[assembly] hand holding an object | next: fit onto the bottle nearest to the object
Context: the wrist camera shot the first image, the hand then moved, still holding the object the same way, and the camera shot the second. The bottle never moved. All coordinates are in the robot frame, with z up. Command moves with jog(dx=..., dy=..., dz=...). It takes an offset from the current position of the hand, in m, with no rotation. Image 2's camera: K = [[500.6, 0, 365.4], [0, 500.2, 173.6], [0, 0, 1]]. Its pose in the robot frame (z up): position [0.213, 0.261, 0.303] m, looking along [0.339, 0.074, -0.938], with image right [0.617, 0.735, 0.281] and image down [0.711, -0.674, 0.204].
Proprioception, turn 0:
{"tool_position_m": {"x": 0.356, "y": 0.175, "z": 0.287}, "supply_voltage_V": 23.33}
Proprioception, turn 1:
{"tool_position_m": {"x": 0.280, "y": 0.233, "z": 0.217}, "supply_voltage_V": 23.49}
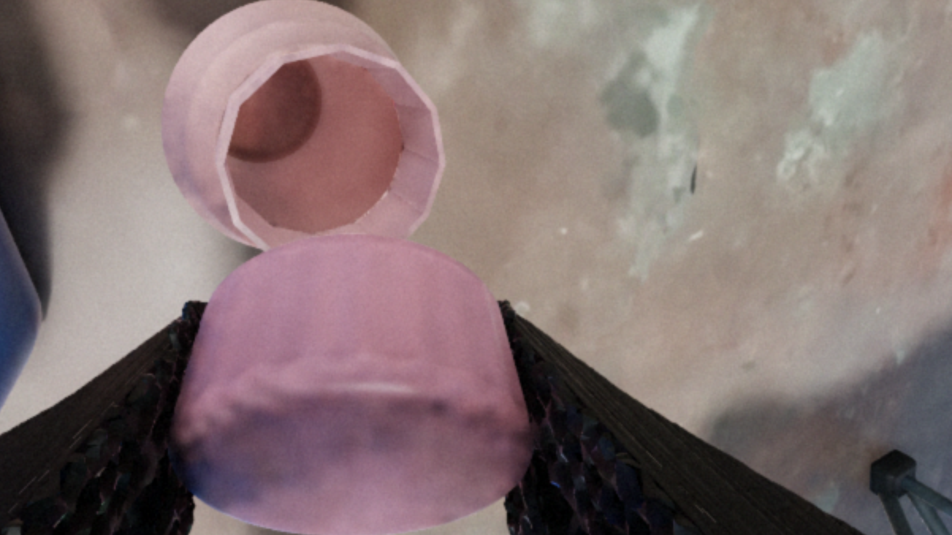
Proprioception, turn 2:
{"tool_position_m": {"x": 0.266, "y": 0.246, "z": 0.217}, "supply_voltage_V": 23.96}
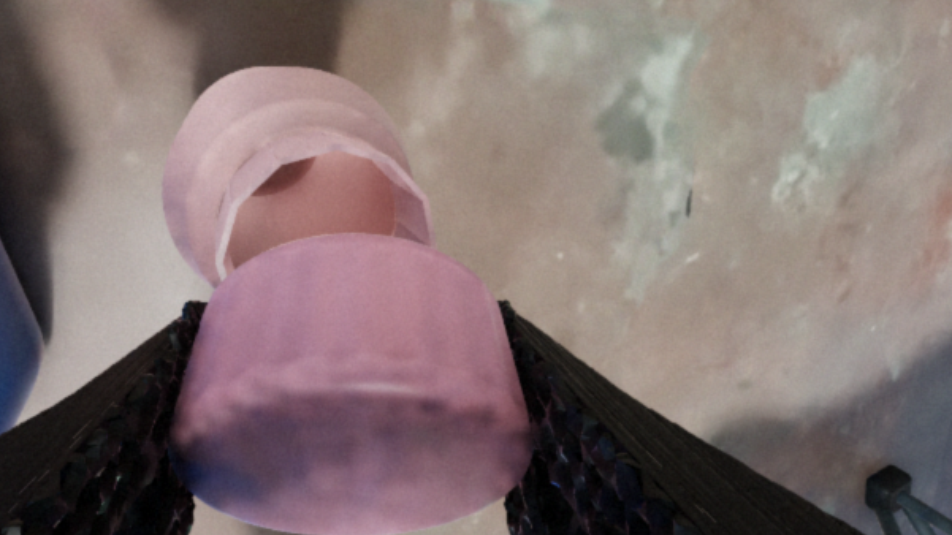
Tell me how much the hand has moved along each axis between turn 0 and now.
{"x": -0.090, "y": 0.071, "z": -0.070}

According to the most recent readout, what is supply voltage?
23.96 V

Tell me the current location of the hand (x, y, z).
{"x": 0.266, "y": 0.246, "z": 0.217}

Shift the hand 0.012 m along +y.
jog(dx=0.000, dy=0.012, dz=0.000)

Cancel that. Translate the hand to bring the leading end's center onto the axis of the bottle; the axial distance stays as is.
jog(dx=-0.007, dy=0.005, dz=0.000)
